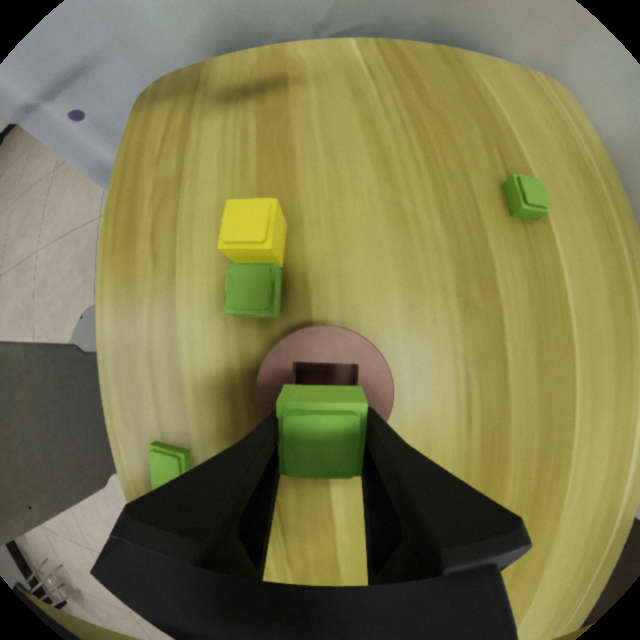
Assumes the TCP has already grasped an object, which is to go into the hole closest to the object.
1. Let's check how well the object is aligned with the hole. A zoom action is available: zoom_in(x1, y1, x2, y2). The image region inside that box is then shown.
zoom_in(260, 320, 410, 470)
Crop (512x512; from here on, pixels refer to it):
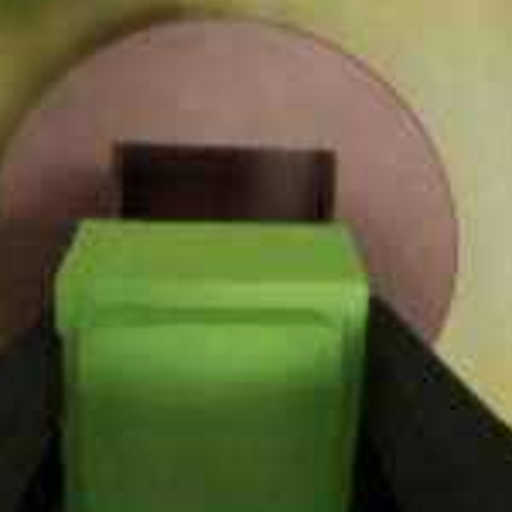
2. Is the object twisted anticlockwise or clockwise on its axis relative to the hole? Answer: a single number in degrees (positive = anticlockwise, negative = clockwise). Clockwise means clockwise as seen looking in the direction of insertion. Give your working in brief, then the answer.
Across its leading end, its midline runs from [84, 338] to [341, 343]
Matched to the hole, that would run from [84, 335] to [340, 345]
So it's rolled about 1° anticlockwise
So: 1
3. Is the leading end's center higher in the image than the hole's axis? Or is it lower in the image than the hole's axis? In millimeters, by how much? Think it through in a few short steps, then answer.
Leading end at [212, 342], hole at [219, 257]
Gap along the axis ≈ 27.2 mm
Pushed straight in, it lands at [217, 294]
Its miss has a component of 36.9 px toward the bottom of the picture
Scale that way ≈ 6.42 px/mm
Offset = 36.9 / 6.42 = 5.7 mm
So: 5.7 mm lower
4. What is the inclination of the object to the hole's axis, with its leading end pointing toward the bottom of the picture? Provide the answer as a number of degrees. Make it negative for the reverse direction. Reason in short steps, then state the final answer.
Leading end at [212, 342]
20 mm back along its center line: [209, 423]
If it were straight, that would be at [206, 393]
The difference has a component of 30.9 px toward the bottom of the picture
At about 8.84 px/mm, that's 30.9 / 8.84 = 3.5 mm
Its back end leans asin(3.5 / 20) = 10° that way, so its leading end points toward the top of the picture
So: -10
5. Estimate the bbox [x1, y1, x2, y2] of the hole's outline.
[105, 141, 336, 366]
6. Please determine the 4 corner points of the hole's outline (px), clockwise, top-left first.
[111, 141], [336, 150], [325, 366], [105, 357]
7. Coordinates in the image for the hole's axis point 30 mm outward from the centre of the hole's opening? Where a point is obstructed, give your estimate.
[214, 303]
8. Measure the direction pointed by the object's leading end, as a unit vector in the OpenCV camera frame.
[0.03, -0.09, 1.00]
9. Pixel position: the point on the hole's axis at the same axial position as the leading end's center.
[215, 297]
